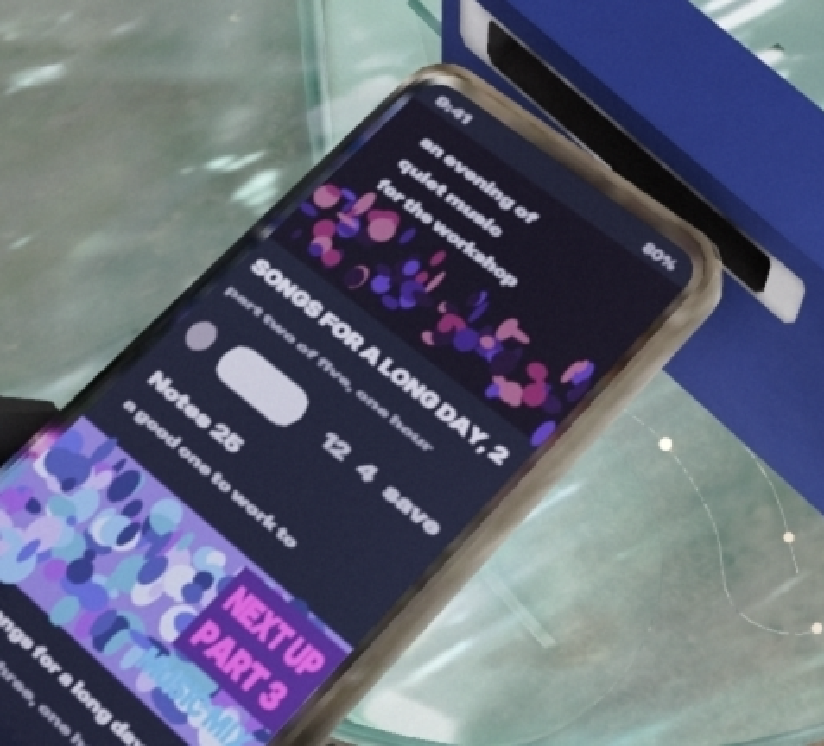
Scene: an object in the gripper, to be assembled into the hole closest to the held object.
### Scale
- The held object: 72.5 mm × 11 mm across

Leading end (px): (586,162)
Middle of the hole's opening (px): (622,155)
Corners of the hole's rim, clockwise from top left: (488,17), (772,260), (761,298), (486,59)
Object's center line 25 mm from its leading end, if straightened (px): (484,234)
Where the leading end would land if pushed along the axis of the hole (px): (609,145)

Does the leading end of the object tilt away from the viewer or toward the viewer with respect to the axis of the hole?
Toward

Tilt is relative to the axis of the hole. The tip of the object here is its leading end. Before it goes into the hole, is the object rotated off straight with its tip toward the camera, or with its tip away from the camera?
It's rotated with its tip toward the camera.

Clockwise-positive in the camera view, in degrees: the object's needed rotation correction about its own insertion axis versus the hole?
2°

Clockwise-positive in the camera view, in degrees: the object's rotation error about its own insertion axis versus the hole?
-2°

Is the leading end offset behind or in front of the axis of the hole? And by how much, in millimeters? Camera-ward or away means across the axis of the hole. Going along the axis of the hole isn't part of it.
2.0 mm behind

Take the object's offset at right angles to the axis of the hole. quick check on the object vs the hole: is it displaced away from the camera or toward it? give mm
away from the camera, 2.0 mm

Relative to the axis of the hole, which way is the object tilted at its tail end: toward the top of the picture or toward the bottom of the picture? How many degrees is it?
10° down

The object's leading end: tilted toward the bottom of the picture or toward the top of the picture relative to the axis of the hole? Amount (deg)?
10° up
